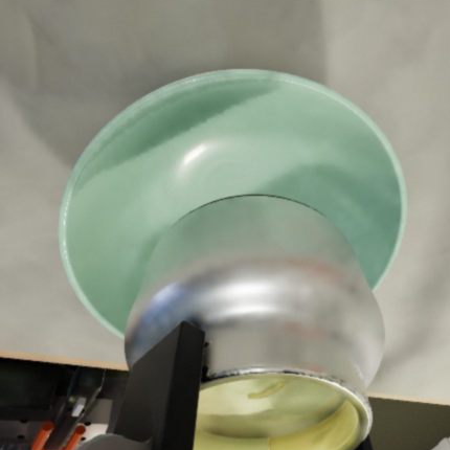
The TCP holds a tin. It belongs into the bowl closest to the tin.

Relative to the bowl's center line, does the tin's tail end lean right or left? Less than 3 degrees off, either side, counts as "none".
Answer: left

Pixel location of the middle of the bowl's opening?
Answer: x=248, y=256

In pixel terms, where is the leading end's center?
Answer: x=254, y=281

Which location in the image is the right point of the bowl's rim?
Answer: x=402, y=216

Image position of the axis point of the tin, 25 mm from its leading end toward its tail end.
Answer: x=256, y=330

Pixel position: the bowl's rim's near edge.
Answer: x=203, y=83

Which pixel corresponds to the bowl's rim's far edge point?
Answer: x=273, y=354

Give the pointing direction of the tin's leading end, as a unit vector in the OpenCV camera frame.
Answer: [-0.06, -0.59, 0.81]

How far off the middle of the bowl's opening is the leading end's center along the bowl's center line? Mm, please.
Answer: 18.8 mm

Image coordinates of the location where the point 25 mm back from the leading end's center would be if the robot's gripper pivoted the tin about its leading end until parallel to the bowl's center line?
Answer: x=266, y=328

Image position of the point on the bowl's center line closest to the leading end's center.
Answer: x=255, y=284

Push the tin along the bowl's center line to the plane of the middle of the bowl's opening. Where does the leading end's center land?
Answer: x=247, y=253
